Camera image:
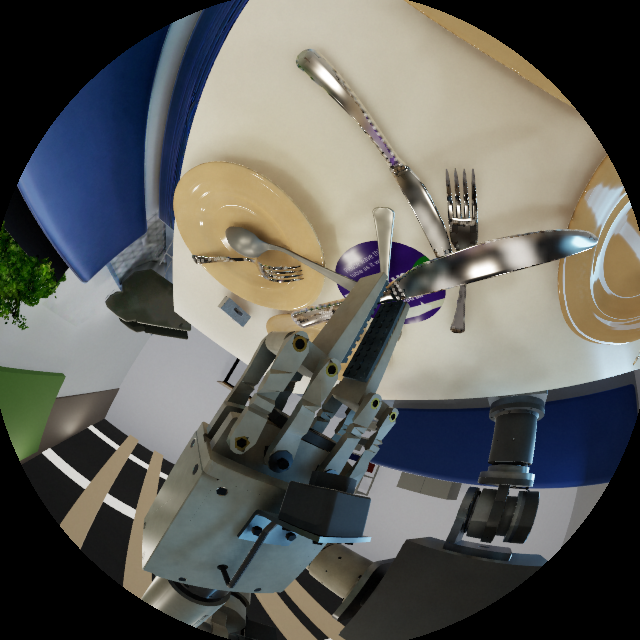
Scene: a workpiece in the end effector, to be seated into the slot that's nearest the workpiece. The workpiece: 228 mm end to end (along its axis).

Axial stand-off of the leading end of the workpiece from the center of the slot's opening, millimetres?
Hard to tell when looking along the axis: roughly 224 to 269 mm. A look from the side would settle it.

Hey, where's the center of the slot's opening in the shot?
[238, 311]

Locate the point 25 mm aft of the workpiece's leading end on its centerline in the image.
[310, 316]

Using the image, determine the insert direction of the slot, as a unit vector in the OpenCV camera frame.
[-0.56, -0.12, 0.82]

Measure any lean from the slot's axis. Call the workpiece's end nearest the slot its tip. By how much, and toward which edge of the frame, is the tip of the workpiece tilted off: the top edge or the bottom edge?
16° toward the bottom edge

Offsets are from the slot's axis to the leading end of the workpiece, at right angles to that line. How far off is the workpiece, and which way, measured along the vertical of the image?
12 mm toward the top

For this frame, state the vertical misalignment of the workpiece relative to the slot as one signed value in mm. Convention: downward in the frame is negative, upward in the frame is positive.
+12 mm

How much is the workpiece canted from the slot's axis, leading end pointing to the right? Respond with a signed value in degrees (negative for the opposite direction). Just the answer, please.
-6

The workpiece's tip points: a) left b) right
a

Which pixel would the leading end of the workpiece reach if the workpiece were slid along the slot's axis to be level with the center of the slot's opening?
[237, 305]

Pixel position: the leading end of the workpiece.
[295, 321]

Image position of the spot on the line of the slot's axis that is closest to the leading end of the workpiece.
[295, 333]

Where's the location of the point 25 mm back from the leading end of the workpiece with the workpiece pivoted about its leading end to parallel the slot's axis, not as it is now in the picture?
[308, 324]

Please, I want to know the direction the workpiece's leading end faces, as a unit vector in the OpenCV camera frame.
[-0.61, 0.16, 0.77]

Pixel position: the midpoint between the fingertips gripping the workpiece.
[383, 295]
